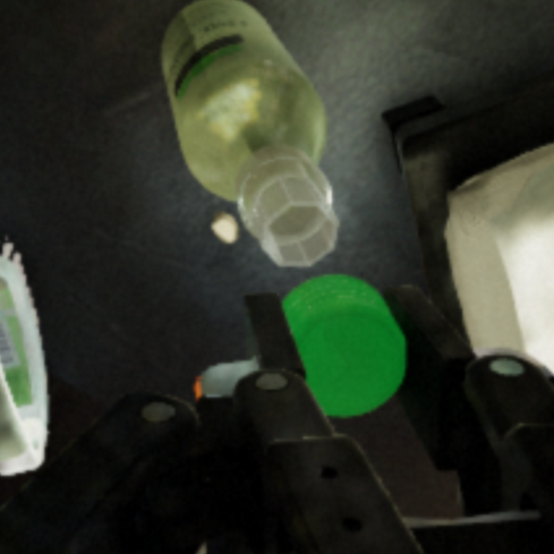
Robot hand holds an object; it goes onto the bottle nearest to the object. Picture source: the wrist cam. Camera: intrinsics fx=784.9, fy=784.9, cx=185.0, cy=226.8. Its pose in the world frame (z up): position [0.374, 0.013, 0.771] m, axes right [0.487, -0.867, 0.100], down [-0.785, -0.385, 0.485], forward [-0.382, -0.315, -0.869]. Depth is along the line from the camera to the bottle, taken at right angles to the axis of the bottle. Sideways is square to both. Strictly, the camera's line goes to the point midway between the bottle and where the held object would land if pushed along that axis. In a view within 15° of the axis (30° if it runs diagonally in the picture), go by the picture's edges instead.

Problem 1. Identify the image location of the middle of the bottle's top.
(300, 234)

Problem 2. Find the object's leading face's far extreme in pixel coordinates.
(350, 371)

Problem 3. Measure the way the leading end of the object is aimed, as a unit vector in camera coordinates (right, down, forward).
[-0.01, -0.31, 0.95]

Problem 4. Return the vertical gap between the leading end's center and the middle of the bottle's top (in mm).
31.7

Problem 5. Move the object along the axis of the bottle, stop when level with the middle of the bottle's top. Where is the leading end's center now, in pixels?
(297, 251)

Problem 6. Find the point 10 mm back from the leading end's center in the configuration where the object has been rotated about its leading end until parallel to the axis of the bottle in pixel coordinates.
(342, 354)

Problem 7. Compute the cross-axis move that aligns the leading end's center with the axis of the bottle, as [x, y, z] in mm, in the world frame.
[4.4, 2.0, 0.0]

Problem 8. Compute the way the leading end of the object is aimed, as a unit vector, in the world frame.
[-0.13, -0.17, -0.98]

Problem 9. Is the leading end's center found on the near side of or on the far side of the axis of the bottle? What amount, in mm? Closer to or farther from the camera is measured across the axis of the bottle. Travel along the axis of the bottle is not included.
4.2 mm to the far side

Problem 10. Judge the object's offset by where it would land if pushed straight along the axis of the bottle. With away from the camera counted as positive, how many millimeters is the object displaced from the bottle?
4.2 mm

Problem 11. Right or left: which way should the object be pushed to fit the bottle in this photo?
It should be pushed to the right.

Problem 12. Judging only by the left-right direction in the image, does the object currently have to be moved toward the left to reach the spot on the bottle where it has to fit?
No

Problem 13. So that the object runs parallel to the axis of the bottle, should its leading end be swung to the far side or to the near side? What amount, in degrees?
12 degrees to the near side

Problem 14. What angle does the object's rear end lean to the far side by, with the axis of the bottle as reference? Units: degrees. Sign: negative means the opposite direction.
-12

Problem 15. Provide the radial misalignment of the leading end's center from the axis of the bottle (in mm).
4.8
